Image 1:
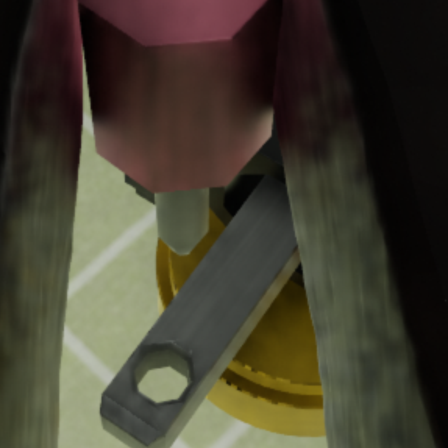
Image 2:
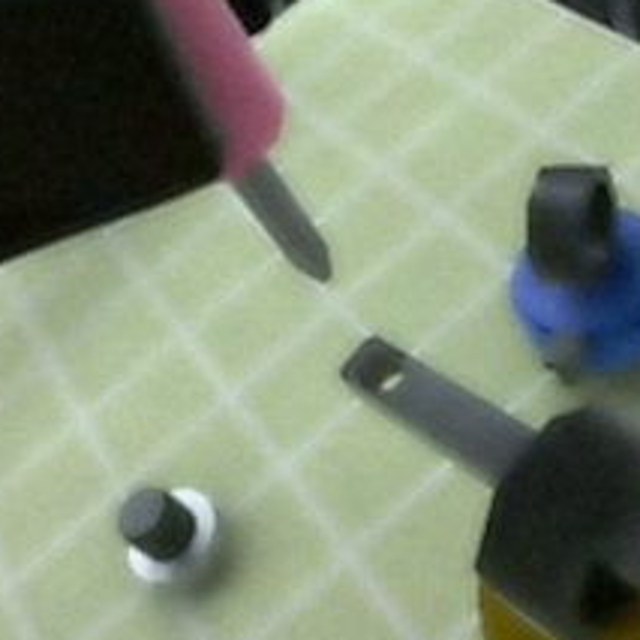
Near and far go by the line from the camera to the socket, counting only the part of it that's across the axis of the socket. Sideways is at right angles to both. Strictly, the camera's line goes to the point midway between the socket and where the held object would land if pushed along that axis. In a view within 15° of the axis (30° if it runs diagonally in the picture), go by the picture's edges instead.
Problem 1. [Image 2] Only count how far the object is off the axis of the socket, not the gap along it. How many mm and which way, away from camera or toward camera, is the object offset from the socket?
4.2 mm toward the camera.
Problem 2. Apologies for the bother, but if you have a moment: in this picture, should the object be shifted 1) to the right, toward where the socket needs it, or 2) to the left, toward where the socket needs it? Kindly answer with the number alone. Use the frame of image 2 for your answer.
2
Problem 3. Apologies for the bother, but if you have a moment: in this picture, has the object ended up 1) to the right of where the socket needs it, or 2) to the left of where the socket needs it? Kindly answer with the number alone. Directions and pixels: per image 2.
1
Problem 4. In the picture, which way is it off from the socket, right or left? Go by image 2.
right
